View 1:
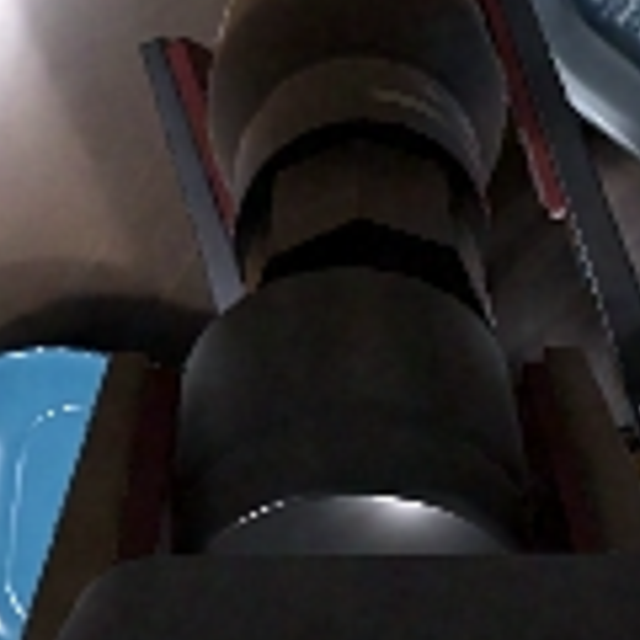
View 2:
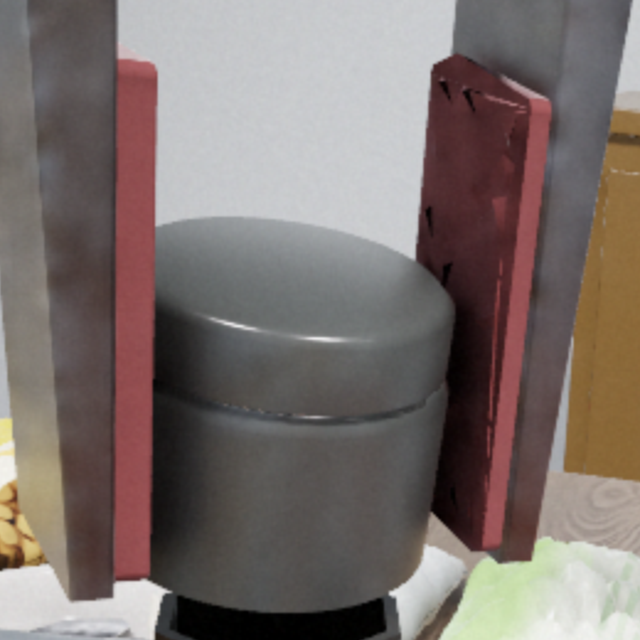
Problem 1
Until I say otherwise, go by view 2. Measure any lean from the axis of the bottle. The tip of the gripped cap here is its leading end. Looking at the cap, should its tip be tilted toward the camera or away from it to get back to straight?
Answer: toward

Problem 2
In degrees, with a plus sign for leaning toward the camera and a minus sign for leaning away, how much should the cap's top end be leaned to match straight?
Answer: -10°

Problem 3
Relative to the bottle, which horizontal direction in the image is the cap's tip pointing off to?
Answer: Left

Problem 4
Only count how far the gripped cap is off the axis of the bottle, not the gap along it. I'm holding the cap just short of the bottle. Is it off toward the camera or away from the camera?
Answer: It's off toward the camera.

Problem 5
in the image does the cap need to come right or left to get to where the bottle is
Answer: right
